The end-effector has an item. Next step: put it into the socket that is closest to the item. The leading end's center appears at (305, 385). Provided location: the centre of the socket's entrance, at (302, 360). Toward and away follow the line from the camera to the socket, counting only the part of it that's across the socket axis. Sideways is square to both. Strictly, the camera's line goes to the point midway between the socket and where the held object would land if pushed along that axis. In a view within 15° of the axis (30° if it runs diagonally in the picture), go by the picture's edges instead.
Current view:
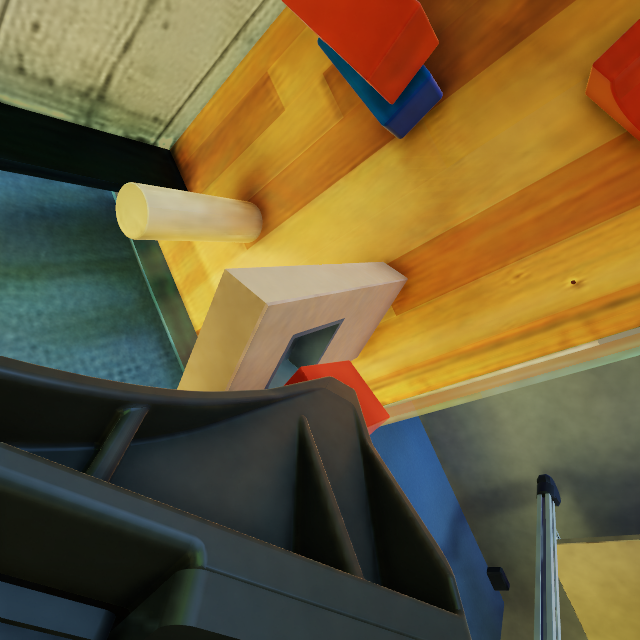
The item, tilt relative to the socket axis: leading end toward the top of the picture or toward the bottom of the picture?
up
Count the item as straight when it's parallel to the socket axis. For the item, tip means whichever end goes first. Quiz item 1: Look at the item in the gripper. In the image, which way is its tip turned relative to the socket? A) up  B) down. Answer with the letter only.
A
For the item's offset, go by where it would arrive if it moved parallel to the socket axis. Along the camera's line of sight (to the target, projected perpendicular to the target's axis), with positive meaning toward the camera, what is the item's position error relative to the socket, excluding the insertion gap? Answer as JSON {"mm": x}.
{"mm": 7}
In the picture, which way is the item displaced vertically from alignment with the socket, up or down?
Down
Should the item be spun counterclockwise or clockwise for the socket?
Counterclockwise
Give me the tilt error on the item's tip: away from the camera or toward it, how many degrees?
Away from the camera, 4°
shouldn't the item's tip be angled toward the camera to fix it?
yes
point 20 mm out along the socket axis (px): (337, 391)
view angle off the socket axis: 72 degrees
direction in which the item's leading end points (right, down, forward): [-0.54, -0.73, 0.42]
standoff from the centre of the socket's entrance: 10 mm
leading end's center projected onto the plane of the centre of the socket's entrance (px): (287, 369)
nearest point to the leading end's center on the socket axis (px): (319, 375)
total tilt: 15 degrees
